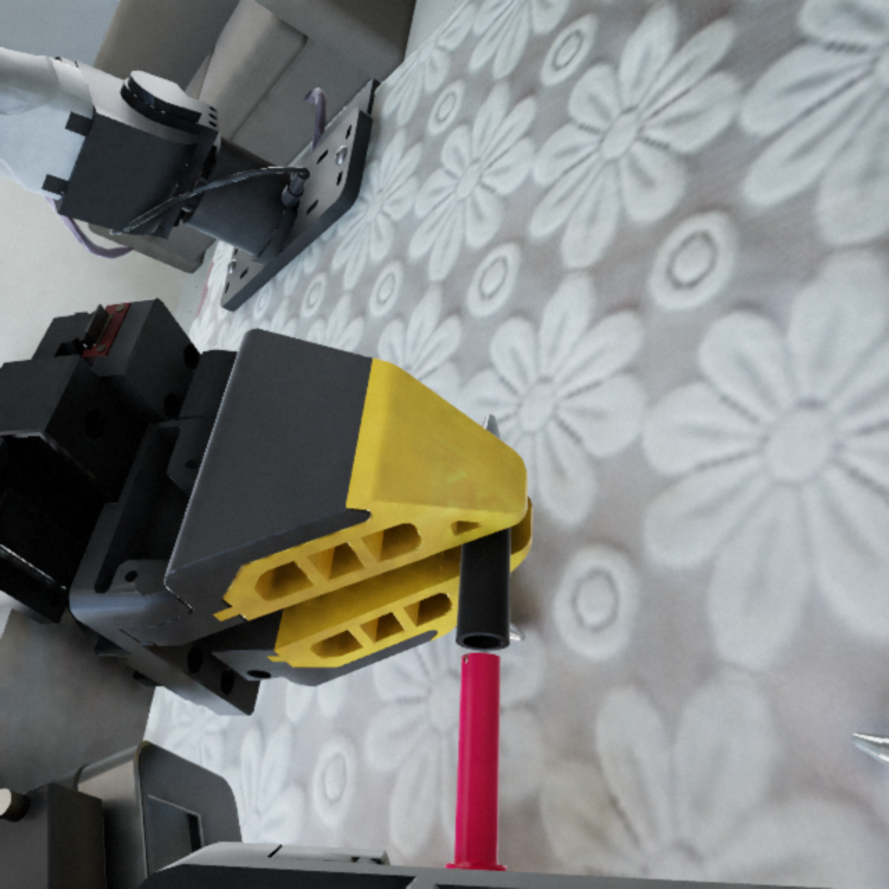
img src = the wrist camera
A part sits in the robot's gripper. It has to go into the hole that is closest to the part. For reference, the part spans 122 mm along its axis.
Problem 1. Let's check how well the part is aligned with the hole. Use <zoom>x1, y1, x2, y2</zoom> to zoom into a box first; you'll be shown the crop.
<zoom>320, 610, 550, 840</zoom>
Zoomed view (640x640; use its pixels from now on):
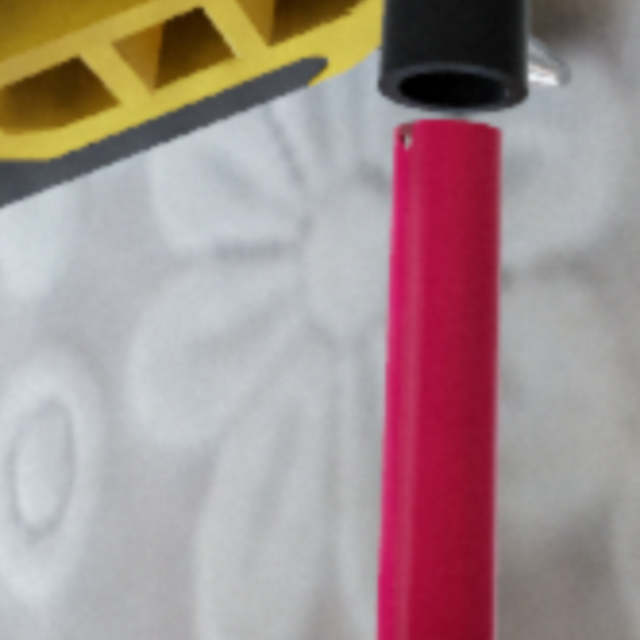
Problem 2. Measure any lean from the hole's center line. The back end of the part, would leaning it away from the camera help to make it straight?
No
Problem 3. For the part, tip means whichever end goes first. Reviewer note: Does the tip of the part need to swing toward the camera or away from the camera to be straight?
The tip needs to swing 7° away from the camera.
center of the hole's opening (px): (452, 90)
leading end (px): (448, 130)
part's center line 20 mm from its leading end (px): (441, 443)
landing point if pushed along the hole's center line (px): (450, 88)
